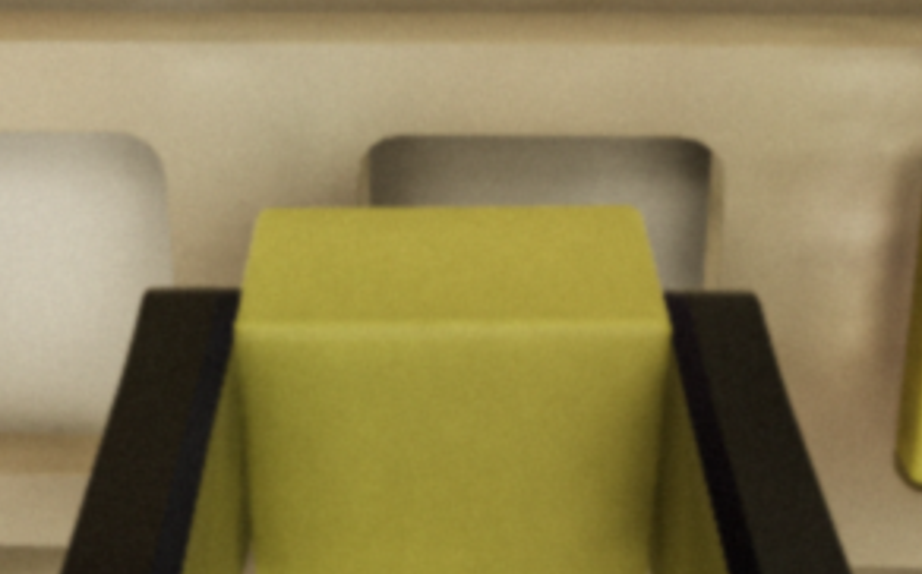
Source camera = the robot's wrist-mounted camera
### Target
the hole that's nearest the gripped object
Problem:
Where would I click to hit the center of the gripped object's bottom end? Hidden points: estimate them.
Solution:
(450, 356)

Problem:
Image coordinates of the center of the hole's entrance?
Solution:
(536, 319)

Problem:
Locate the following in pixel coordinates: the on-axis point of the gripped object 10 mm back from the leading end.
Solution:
(451, 431)

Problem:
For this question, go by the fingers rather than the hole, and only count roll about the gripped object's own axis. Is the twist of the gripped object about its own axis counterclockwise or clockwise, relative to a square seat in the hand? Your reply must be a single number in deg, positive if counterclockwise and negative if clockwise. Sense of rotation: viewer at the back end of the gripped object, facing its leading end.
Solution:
1

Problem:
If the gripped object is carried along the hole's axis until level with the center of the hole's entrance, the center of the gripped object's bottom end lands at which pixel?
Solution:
(458, 293)

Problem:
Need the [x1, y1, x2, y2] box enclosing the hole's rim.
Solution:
[354, 134, 727, 490]

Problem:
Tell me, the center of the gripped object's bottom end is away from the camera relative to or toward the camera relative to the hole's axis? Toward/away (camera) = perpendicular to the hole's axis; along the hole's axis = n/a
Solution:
Toward

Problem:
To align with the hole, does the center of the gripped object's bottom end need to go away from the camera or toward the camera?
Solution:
Away

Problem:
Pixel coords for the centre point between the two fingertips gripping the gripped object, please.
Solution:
(449, 358)

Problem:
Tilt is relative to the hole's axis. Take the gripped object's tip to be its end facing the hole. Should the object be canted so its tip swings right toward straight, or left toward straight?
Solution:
Right

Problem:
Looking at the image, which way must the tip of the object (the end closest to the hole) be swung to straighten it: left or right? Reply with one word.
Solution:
right

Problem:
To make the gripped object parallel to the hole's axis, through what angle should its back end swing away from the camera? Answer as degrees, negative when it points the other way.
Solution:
-10

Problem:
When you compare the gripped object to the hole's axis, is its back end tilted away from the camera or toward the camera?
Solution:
Away

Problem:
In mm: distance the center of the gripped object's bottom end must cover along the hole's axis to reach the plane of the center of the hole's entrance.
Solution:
14 mm
